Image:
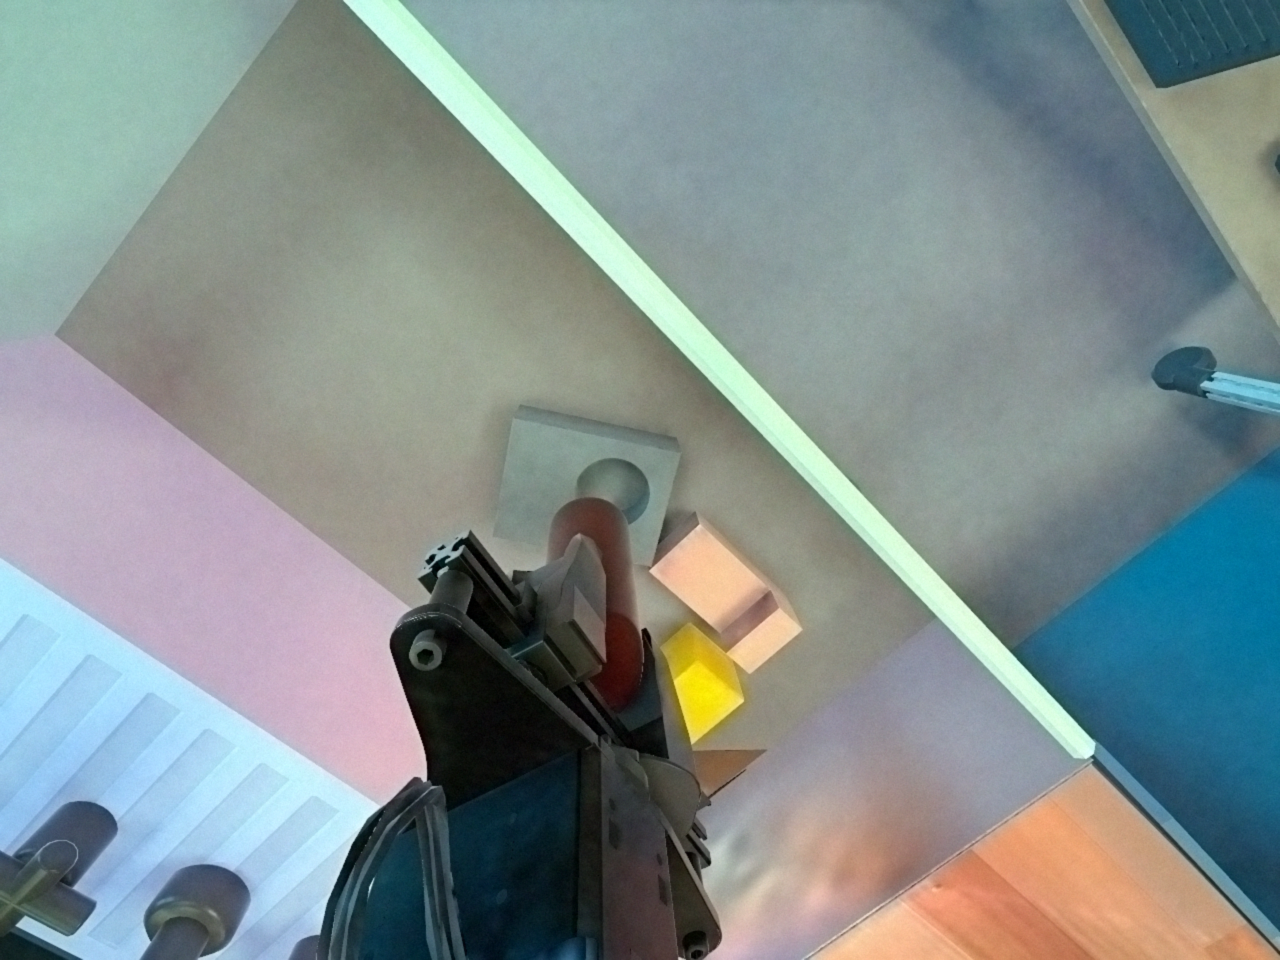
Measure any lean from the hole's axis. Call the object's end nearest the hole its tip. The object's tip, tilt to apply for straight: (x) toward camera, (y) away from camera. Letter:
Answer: y
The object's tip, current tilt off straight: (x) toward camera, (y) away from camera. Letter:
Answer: x
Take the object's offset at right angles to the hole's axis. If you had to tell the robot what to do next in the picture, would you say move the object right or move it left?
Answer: I'd say move it right.
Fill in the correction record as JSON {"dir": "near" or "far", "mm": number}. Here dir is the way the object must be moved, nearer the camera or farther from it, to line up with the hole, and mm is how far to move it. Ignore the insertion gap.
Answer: {"dir": "near", "mm": 4.1}
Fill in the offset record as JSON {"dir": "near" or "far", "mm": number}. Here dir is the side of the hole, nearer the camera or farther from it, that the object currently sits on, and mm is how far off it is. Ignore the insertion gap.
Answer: {"dir": "far", "mm": 4.1}
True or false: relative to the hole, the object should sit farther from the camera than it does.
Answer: False
